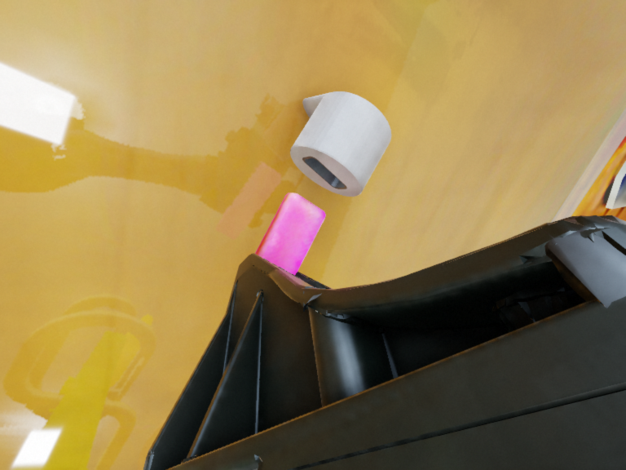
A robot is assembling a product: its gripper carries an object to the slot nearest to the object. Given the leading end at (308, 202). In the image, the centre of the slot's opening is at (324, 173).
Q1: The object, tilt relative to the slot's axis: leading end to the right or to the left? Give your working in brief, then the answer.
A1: Leading end at (308, 202)
30 mm back along its center line: (281, 254)
If it were straight, that would be at (278, 252)
The difference has a component of 3.5 px to the right
At about 1.99 px/mm, that's 3.5 / 1.99 = 1.8 mm
Its back end leans asin(1.8 / 30) = 3° that way, so its leading end points to the left
=> left
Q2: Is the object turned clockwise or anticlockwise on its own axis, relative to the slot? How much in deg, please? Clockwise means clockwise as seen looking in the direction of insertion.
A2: 2 degrees clockwise
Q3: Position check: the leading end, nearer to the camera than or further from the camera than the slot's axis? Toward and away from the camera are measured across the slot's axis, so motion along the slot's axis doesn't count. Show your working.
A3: Leading end at (308, 202), slot at (324, 173)
Gap along the axis ≈ 16.4 mm
Pushed straight in, it lands at (323, 175)
Its miss has a component of 2.2 px further from the camera
Scale that way ≈ 0.7 px/mm
Offset = 2.2 / 0.7 = 3.1 mm
=> further
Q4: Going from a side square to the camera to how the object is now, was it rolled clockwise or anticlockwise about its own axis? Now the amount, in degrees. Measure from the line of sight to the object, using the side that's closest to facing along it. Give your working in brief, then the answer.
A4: Across its leading end, its midline runs from (291, 191) to (323, 212)
Square to the camera, that would run from (289, 191) to (327, 212)
So it's rolled about 28° clockwise
=> 28 degrees clockwise
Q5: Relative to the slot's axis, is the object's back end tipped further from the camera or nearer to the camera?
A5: further
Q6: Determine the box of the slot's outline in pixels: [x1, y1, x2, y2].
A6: [302, 157, 346, 187]
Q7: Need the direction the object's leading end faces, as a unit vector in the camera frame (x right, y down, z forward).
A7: [0.46, -0.89, 0.06]
